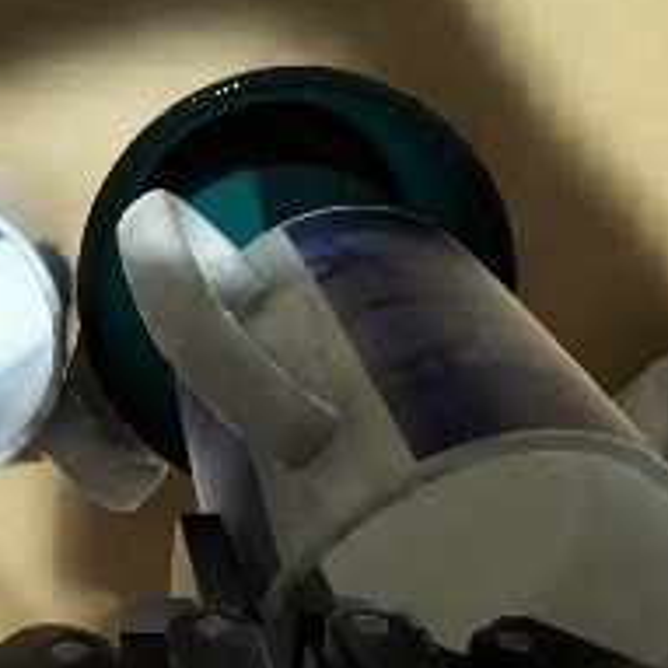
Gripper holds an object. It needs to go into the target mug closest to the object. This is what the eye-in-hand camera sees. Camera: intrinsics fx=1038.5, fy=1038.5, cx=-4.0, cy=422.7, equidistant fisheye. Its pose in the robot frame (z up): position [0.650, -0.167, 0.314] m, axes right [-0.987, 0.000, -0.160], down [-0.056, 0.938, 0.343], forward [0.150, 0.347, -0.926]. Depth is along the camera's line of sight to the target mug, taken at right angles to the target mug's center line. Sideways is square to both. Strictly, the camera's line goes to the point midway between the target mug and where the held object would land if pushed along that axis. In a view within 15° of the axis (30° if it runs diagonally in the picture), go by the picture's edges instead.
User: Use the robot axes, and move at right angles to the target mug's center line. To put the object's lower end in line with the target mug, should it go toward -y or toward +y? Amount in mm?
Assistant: -y, 13 mm
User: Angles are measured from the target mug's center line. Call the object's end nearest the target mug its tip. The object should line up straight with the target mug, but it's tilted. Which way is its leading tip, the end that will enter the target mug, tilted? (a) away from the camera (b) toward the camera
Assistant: b
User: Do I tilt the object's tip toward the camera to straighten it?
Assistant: No.
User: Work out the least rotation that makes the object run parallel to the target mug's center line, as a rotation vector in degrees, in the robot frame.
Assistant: [10, 7, 0]
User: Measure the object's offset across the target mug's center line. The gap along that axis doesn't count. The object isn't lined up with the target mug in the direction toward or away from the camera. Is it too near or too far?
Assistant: Too far
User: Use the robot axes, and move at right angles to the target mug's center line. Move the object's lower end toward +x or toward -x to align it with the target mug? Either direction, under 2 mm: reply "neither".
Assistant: +x
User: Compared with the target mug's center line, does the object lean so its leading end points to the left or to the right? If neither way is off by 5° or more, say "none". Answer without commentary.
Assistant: none
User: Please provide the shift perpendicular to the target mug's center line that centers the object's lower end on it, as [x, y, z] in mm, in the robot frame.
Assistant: [8.6, -12.8, 0.0]
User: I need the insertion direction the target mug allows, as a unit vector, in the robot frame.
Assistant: [0.00, 0.00, -1.00]
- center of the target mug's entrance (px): (304, 297)
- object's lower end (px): (343, 367)
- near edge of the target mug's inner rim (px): (199, 113)
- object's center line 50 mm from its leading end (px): (410, 495)
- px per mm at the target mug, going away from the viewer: 4.3
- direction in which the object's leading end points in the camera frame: [0.03, -0.51, 0.86]
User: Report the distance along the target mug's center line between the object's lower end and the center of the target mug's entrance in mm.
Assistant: Hard to tell when looking along the axis: roughly 0 to 14 mm. A look from the side would help.
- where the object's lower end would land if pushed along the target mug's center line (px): (336, 354)
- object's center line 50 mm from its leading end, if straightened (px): (385, 451)
